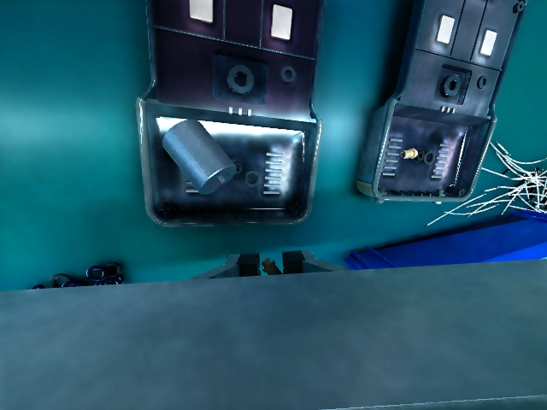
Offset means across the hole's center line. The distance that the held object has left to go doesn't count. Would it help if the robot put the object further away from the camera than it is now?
No

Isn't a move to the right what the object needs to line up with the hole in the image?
Yes

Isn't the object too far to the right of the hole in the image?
No

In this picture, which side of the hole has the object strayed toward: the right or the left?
It has strayed toward the left.
